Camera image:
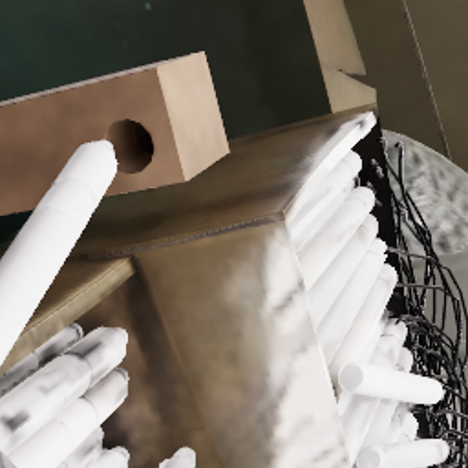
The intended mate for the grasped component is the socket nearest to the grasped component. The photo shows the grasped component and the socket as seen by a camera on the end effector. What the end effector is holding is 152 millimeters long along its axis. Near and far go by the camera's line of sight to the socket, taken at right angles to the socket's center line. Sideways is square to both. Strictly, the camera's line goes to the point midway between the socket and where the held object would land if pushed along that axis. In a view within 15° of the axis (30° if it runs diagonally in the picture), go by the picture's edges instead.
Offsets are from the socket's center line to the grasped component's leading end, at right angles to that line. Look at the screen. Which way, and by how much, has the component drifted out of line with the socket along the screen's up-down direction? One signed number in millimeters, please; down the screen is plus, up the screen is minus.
-2 mm
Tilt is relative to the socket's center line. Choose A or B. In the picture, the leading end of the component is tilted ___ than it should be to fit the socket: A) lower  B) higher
B
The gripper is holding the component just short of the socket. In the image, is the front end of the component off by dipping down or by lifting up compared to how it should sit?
up
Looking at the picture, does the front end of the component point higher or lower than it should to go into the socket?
higher
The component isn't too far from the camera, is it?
No, it isn't.
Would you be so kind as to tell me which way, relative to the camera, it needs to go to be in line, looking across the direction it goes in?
Away from the camera
